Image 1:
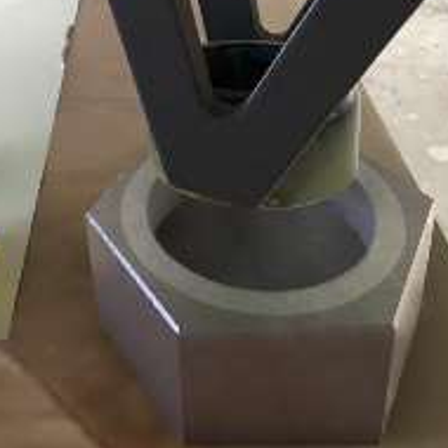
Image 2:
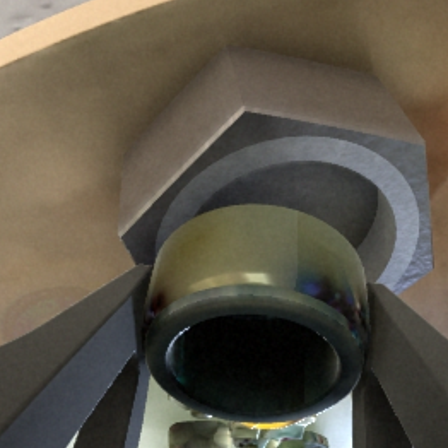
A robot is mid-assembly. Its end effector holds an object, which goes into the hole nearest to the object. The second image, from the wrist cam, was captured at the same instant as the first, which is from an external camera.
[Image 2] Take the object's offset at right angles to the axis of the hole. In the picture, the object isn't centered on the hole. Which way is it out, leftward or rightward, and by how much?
Leftward, 6 mm
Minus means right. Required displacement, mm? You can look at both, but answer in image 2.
-6 mm
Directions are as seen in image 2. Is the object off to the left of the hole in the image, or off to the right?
It's off to the left.
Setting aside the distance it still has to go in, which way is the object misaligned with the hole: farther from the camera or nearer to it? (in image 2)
Farther
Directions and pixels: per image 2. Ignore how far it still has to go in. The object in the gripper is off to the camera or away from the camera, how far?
Away from the camera, 1 mm.
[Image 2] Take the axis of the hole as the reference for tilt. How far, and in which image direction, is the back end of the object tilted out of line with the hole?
11.2° to the left
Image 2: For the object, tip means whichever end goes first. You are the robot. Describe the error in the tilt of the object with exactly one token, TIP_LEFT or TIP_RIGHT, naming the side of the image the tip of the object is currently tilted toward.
TIP_RIGHT
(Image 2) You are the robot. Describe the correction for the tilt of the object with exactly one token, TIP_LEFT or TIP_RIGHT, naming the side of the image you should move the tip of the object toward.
TIP_LEFT
